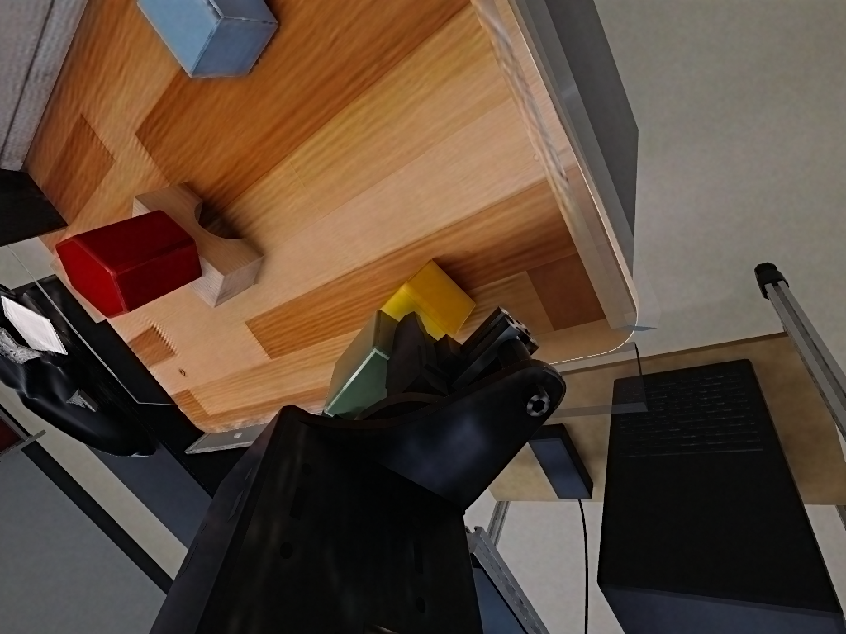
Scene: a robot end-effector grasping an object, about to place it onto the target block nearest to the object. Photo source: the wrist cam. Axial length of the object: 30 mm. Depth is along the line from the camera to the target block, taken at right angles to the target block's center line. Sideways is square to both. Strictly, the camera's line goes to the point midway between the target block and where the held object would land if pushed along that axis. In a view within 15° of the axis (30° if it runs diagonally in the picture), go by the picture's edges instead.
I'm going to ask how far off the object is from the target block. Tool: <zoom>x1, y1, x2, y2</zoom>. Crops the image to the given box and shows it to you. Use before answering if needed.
<zoom>300, 230, 520, 450</zoom>
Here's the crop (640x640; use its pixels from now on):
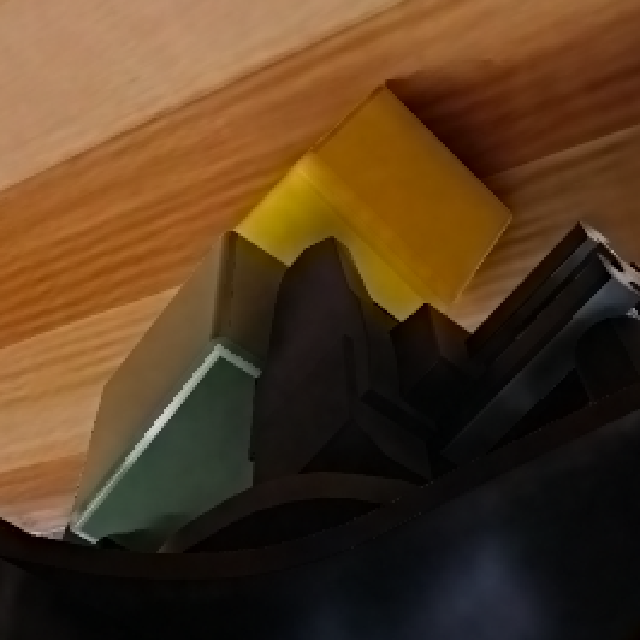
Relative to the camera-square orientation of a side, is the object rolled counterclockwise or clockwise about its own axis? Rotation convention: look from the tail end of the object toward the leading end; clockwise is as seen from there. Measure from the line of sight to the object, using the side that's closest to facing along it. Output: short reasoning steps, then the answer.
Across its leading end, its midline runs from (162, 307) to (344, 420)
Square to the camera, that would run from (143, 362) to (367, 368)
So it's rolled about 34° clockwise
=> Clockwise
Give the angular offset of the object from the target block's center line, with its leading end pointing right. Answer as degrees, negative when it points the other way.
-18
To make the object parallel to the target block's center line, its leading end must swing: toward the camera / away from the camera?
Toward
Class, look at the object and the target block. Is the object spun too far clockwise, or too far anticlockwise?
anticlockwise
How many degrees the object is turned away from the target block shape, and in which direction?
3° counterclockwise
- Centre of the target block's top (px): (318, 286)
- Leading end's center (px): (256, 365)
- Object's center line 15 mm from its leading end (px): (254, 427)
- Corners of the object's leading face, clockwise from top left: (228, 221), (412, 342), (280, 494), (99, 388)
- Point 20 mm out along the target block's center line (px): (251, 364)
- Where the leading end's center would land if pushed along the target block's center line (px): (322, 288)
